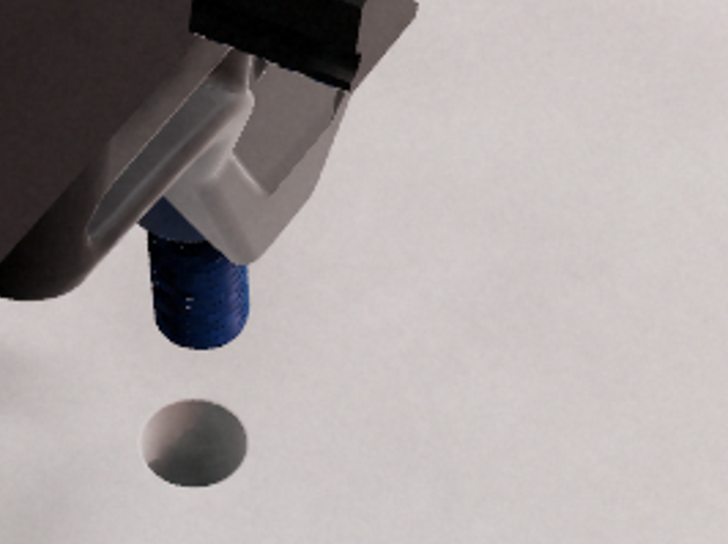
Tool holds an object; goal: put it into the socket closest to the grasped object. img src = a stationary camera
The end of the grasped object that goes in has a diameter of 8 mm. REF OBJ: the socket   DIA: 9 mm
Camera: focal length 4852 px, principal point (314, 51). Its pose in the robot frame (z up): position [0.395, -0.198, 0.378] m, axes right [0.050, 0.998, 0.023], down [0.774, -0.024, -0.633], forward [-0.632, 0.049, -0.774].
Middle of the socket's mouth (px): (193, 442)
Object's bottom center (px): (202, 313)
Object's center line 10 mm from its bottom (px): (197, 248)
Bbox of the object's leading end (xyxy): [154, 274, 249, 354]
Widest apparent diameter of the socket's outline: 105 px
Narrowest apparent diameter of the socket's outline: 86 px
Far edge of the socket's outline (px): (193, 399)
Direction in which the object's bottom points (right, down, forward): [0.02, 0.58, 0.81]
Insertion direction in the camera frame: [-0.02, 0.63, 0.77]
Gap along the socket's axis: 16 mm
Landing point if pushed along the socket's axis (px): (201, 426)
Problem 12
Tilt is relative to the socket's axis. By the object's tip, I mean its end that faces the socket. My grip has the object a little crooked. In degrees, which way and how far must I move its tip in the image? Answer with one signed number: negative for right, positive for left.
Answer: 2.7°
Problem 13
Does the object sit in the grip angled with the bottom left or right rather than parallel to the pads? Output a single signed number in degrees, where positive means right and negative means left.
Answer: -0.2
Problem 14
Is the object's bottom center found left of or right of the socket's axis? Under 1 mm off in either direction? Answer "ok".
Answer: ok
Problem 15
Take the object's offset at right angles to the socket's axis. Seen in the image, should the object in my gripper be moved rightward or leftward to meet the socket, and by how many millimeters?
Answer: Leftward, 1 mm
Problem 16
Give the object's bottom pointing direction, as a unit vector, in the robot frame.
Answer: [-0.06, 0.05, -1.00]
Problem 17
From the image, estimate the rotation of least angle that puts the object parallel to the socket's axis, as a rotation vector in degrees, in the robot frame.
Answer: [-3, -3, 0]
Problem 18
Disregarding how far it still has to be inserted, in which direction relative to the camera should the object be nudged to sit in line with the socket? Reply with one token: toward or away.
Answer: toward
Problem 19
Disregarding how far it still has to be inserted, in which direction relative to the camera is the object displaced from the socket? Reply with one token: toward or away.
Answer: away
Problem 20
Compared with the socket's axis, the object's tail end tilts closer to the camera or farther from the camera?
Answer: Closer
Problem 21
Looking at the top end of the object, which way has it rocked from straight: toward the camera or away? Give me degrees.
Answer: Toward the camera, 3.5°
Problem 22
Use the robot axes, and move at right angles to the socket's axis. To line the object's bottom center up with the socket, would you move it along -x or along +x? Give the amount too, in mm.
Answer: +x, 2 mm
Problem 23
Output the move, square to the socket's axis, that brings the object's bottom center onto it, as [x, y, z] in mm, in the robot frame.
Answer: [1.7, -0.7, 0.0]
